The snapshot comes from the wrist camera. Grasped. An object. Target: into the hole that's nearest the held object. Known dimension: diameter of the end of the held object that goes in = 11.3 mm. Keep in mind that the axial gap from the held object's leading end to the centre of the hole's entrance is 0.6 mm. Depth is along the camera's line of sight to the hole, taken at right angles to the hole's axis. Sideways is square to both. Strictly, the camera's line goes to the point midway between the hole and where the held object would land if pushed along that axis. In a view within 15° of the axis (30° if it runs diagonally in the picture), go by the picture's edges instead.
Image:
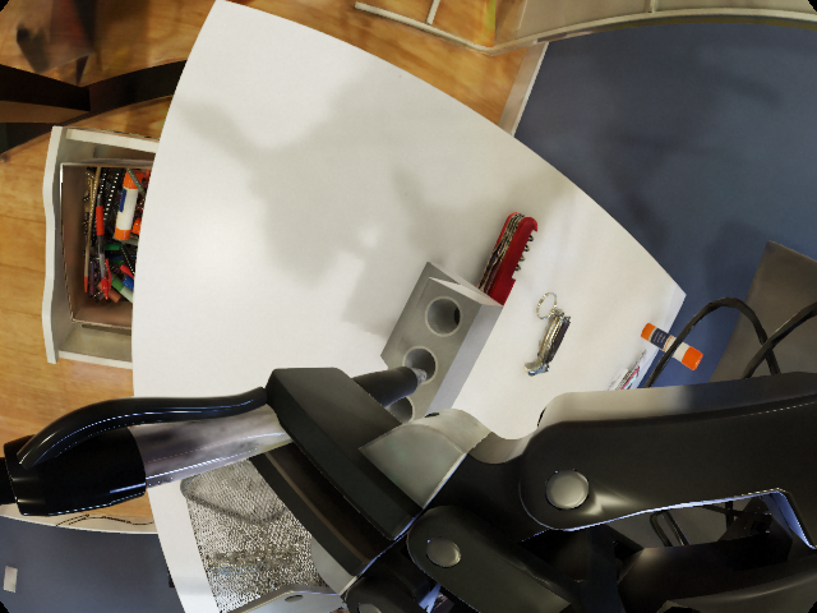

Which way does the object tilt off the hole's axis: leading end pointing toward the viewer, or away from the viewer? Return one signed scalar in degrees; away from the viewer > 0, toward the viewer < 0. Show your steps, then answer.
Leading end at (422, 374)
50 mm back along its center line: (361, 395)
If it were straight, that would be at (349, 399)
The difference has a component of 11.9 px toward the viewer
At about 2.69 px/mm, that's 11.9 / 2.69 = 4.4 mm
Its back end leans asin(4.4 / 50) = 5° that way, so its leading end points away from the viewer
Answer: +5
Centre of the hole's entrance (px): (419, 365)
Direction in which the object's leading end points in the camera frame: [0.38, 0.06, 0.92]
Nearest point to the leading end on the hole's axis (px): (419, 365)
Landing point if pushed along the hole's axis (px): (422, 374)
